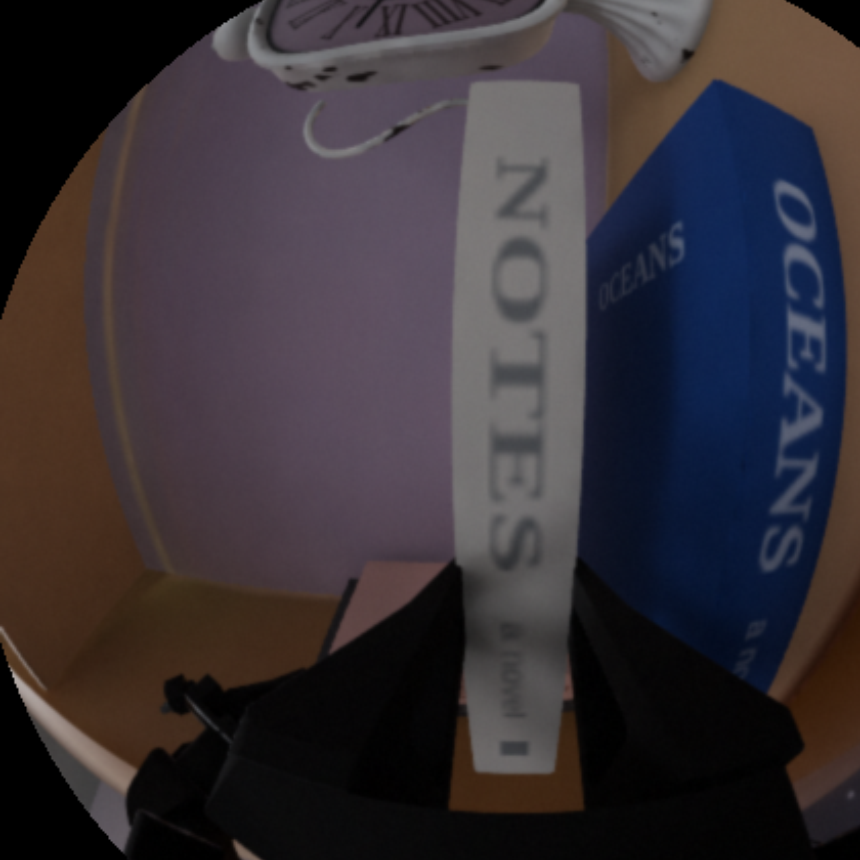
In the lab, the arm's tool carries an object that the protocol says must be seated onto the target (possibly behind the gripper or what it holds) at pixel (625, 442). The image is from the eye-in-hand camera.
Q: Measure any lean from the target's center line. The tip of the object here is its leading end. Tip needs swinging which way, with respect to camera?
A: Away from the camera.
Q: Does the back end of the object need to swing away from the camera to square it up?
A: No
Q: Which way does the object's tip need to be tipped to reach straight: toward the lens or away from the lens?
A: Away from the lens, by 5°.
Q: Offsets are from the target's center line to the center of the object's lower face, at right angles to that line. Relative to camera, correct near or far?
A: Near
